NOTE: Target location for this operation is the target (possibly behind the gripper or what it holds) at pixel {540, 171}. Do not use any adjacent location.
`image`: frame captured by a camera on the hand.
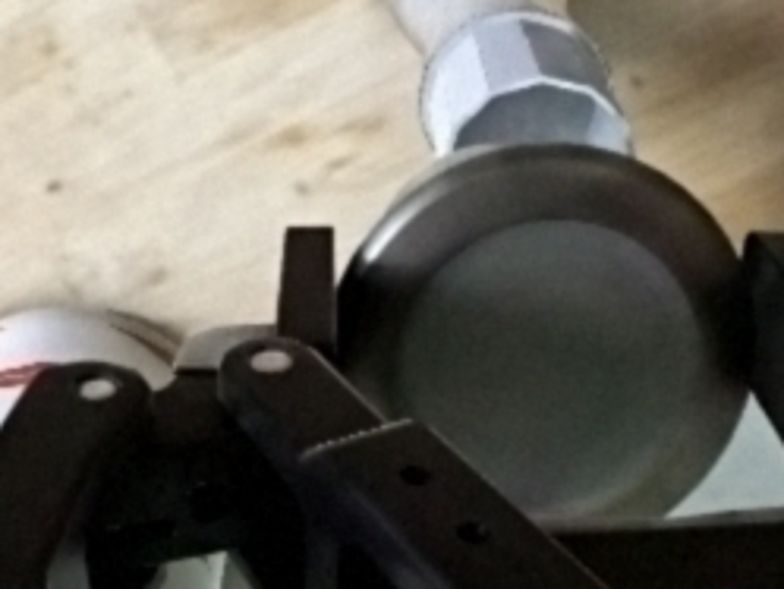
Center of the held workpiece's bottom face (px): (493, 264)
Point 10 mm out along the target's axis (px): (546, 192)
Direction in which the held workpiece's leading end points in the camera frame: [0.01, -0.20, 0.98]
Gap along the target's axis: 22.7 mm
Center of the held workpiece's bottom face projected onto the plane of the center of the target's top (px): (482, 211)
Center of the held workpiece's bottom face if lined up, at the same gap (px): (556, 221)
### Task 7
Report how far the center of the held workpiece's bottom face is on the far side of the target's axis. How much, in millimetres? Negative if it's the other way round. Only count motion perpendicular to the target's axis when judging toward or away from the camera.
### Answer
5.9
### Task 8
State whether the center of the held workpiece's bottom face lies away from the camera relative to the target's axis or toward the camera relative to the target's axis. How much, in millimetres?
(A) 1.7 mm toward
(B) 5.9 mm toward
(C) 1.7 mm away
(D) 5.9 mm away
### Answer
D
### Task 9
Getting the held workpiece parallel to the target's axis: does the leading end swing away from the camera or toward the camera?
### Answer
Toward
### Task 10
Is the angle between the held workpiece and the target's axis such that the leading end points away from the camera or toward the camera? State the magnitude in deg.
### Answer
Away, 14 degrees
